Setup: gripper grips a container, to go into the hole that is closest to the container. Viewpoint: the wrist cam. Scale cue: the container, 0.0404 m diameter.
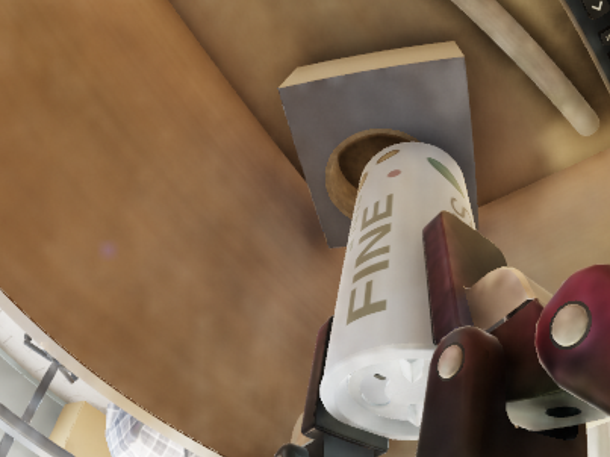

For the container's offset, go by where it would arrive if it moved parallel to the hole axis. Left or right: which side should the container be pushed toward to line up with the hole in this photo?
left
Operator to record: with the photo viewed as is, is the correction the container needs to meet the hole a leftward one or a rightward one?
Leftward
